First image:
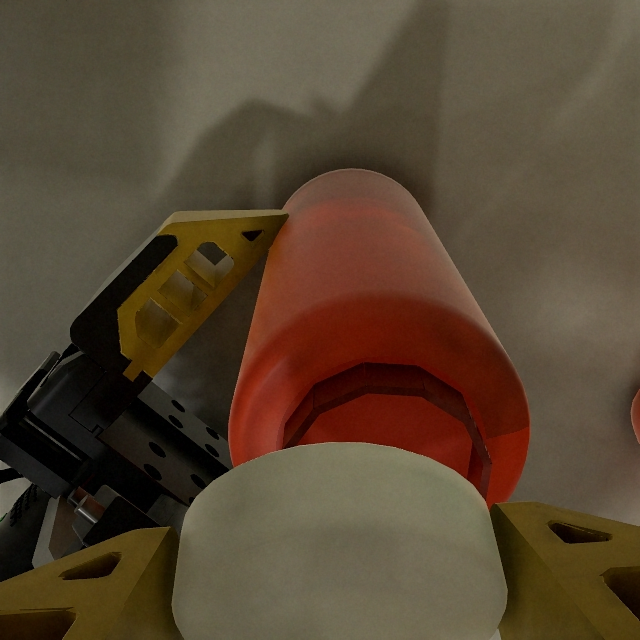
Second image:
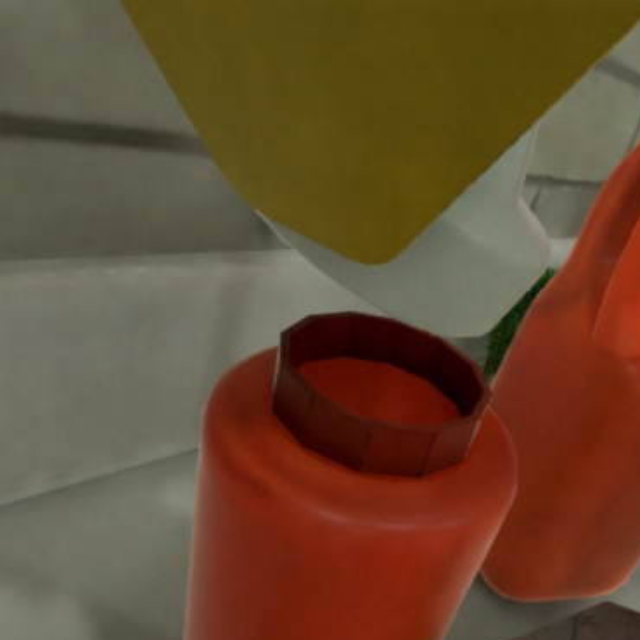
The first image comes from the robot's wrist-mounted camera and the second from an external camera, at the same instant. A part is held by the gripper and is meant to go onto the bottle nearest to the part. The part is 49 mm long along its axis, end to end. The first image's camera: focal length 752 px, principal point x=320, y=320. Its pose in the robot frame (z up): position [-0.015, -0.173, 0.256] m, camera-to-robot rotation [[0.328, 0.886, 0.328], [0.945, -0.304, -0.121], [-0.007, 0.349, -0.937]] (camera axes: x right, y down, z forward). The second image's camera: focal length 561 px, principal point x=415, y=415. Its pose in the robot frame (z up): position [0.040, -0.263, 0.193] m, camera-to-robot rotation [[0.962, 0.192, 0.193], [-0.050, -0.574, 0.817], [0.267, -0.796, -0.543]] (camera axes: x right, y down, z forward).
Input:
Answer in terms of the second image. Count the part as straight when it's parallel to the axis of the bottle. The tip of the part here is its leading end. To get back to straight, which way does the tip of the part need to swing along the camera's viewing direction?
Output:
Toward the camera
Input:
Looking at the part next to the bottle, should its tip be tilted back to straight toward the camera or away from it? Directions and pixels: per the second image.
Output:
Its tip should be tilted back toward the camera.
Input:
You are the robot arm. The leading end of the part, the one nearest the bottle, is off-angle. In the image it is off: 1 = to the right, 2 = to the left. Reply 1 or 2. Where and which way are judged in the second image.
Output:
2
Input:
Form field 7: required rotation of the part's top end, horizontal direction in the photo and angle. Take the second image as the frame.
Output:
Left, 20°
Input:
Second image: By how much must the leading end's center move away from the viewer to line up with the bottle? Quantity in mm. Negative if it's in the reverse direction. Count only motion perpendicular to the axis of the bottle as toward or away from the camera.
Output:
6.6
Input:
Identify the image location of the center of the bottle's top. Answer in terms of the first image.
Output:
x=384, y=480
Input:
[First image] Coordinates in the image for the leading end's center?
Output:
x=336, y=534
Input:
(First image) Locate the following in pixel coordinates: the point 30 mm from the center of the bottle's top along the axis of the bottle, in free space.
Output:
x=401, y=612
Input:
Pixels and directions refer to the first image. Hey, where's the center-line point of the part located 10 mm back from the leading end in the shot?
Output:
x=339, y=606
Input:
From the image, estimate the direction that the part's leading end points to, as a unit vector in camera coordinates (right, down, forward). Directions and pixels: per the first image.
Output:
[-0.02, -0.66, 0.75]
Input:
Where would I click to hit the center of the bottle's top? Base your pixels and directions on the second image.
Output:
x=387, y=363
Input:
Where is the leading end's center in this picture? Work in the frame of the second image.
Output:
x=369, y=227
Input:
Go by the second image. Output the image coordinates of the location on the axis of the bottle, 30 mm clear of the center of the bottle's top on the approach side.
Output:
x=443, y=167
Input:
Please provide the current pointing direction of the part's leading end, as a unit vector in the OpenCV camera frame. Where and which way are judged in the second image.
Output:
[-0.58, 0.63, 0.51]
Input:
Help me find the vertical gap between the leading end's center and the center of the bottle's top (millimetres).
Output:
21.8 mm
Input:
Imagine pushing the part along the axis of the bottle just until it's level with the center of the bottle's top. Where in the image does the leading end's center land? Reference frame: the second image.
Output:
x=336, y=371
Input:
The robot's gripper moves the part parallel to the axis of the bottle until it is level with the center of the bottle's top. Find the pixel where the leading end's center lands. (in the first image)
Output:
x=334, y=450
